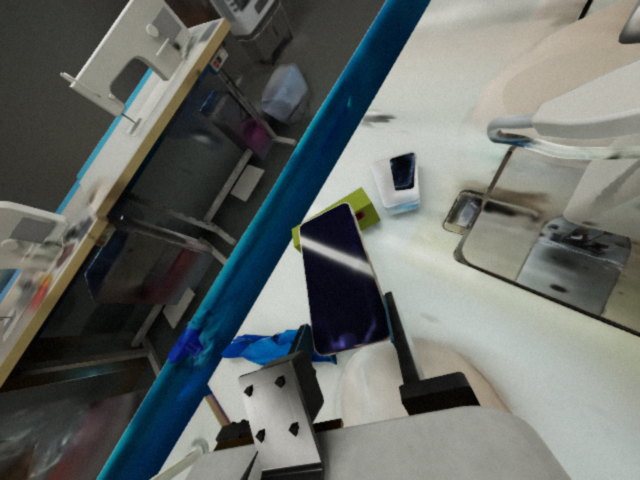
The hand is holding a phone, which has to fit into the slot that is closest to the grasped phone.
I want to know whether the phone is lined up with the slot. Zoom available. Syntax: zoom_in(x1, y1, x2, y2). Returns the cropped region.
zoom_in(190, 160, 430, 400)
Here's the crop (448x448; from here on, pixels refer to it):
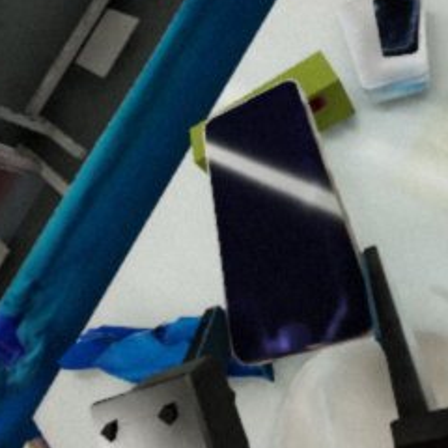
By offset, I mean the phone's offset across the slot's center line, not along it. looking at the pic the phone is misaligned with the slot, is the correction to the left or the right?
to the right
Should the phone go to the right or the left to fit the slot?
It should go to the right.
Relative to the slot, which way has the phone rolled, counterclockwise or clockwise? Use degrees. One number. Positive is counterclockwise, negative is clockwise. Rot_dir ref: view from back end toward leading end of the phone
0
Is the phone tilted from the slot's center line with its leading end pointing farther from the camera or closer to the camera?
closer
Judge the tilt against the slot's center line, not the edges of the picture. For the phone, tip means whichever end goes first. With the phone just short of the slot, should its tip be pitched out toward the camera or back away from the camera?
Back away from the camera
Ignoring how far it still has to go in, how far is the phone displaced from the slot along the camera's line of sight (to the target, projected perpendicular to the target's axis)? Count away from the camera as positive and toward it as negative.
-35.5 mm
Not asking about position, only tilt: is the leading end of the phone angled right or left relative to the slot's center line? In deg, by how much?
right, 4 deg
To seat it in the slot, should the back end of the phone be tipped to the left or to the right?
right
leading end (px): (249, 102)
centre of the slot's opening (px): (276, 127)
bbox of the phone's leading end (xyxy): [205, 76, 294, 125]
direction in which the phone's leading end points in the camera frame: [-0.16, -0.81, 0.57]
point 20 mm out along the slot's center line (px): (283, 144)
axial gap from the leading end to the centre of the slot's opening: 4.5 mm
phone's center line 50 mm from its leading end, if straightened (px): (264, 150)
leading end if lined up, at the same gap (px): (277, 130)
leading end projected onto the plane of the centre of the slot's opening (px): (247, 98)
